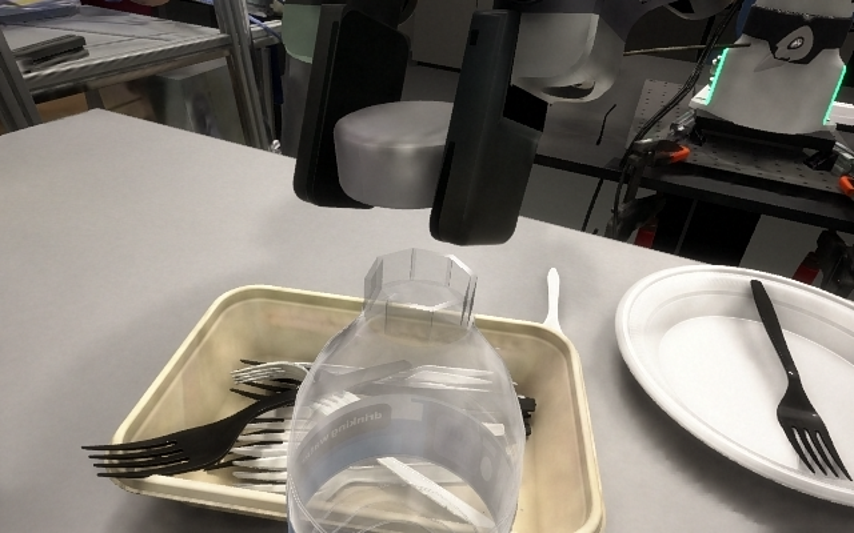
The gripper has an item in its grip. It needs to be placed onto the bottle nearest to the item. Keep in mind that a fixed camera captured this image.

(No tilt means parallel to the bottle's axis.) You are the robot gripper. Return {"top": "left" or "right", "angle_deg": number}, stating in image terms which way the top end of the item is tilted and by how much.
{"top": "left", "angle_deg": 6}

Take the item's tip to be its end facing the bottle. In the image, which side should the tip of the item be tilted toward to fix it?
Left

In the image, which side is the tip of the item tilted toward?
Right

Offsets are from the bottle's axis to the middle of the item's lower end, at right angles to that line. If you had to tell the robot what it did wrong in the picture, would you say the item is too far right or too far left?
I'd say it's too far left.

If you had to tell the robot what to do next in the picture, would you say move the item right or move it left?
I'd say move it right.

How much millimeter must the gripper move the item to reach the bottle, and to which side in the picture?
3.2 mm to the right

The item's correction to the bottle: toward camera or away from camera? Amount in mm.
Toward camera, 3.8 mm.
